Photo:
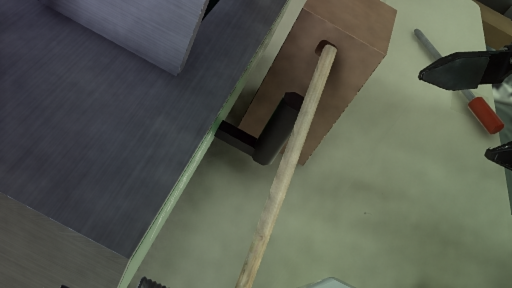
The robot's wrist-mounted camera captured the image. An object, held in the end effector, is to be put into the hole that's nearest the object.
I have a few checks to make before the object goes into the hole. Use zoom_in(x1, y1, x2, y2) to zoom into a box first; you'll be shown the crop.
zoom_in(270, 10, 370, 110)
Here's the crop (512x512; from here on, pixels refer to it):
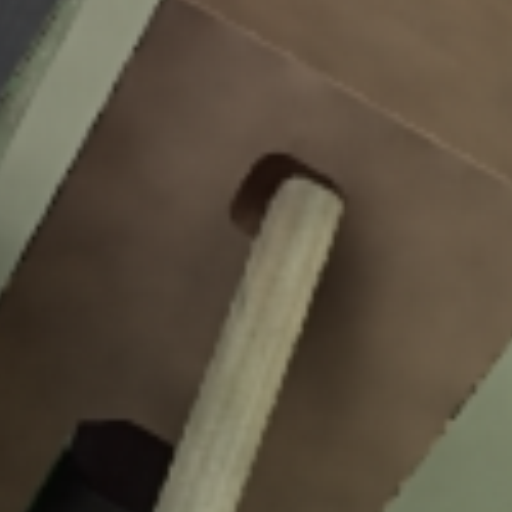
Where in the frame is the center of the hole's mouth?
[287, 206]
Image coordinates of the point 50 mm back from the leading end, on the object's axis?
[195, 508]
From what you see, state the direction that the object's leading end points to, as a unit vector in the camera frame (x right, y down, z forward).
[0.32, -0.76, 0.56]
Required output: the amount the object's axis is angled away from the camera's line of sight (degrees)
43 degrees
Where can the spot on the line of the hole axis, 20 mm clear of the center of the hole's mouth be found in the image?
[251, 290]
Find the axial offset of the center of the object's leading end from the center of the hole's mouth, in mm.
3.9 mm
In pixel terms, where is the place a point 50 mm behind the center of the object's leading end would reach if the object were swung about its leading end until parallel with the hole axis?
[210, 433]
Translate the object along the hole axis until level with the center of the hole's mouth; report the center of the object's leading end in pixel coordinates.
[313, 188]
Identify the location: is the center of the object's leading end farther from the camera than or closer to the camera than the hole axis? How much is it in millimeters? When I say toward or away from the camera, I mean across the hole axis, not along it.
Closer, 3.7 mm
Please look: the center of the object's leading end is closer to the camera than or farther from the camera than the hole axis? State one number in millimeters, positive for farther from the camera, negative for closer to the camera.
-3.7
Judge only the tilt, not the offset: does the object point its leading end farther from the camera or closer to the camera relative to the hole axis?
Closer
